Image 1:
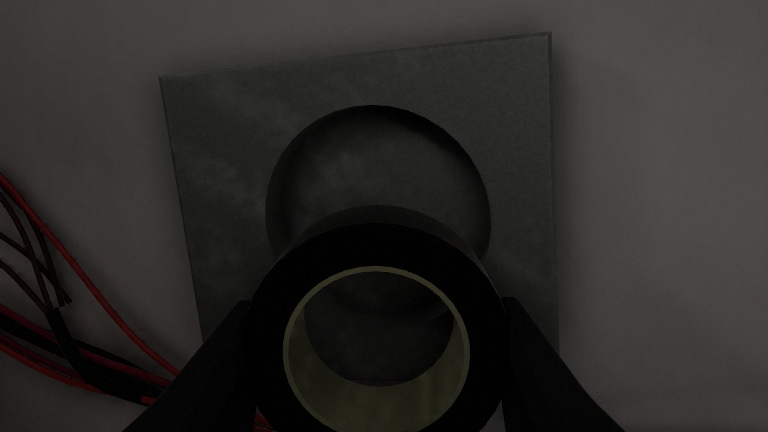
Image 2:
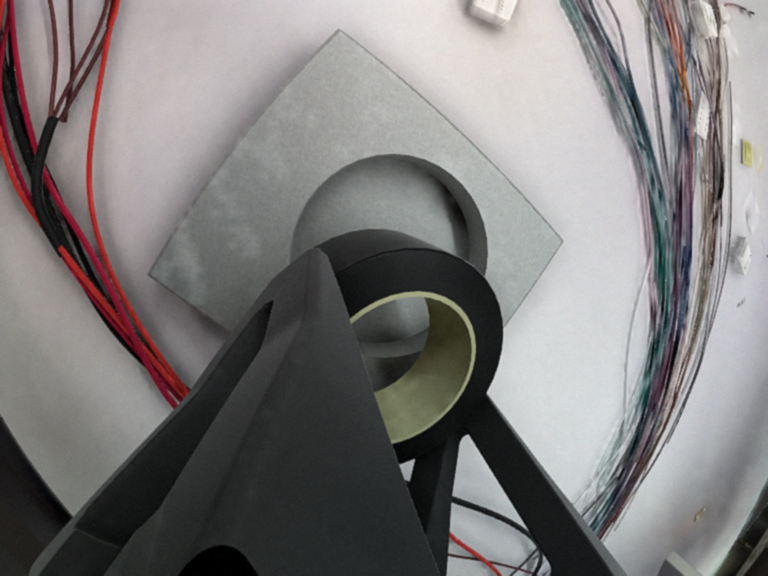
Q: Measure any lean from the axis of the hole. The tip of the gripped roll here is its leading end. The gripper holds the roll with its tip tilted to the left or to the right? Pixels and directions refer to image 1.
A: The tip is tilted to the left.

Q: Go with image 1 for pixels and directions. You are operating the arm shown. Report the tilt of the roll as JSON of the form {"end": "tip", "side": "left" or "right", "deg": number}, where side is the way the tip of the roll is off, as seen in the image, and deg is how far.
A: {"end": "tip", "side": "left", "deg": 11}

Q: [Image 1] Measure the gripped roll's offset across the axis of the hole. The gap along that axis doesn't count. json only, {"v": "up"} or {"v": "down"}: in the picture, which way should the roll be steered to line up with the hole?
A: {"v": "up"}

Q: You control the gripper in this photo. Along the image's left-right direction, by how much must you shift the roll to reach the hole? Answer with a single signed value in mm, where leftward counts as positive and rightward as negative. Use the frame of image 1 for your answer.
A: +4 mm

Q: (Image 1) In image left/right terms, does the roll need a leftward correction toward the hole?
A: Yes
